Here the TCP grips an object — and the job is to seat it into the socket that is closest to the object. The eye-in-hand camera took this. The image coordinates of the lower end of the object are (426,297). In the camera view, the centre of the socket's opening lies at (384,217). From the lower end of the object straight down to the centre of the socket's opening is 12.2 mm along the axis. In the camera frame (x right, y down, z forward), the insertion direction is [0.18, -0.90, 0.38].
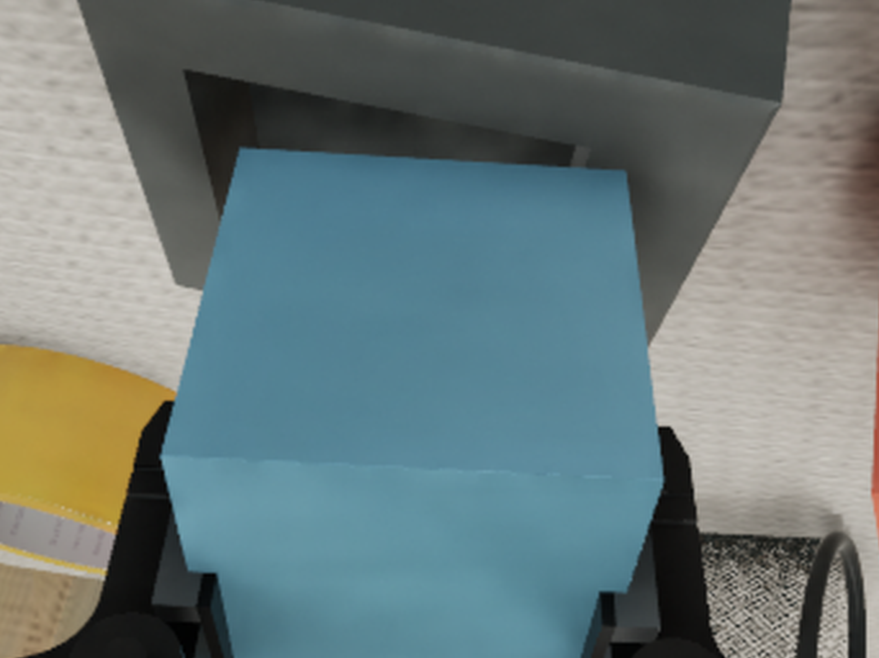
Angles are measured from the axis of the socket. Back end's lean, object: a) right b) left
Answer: a
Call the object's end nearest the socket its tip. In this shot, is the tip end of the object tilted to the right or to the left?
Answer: It's tilted to the left.
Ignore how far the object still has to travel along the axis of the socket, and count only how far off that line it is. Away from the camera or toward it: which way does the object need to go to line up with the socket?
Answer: away
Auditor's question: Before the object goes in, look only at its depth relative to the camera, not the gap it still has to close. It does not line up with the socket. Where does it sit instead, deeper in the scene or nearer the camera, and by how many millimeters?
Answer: Nearer the camera, 1.5 mm
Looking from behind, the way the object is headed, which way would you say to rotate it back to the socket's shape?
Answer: Clockwise.
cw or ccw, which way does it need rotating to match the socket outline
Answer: cw
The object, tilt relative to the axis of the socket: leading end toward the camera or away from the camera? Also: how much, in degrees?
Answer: 19° away
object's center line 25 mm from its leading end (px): (418,431)
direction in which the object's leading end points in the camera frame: [0.02, -0.76, 0.65]
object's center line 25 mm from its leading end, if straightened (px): (391,456)
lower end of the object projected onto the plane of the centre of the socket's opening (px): (441,226)
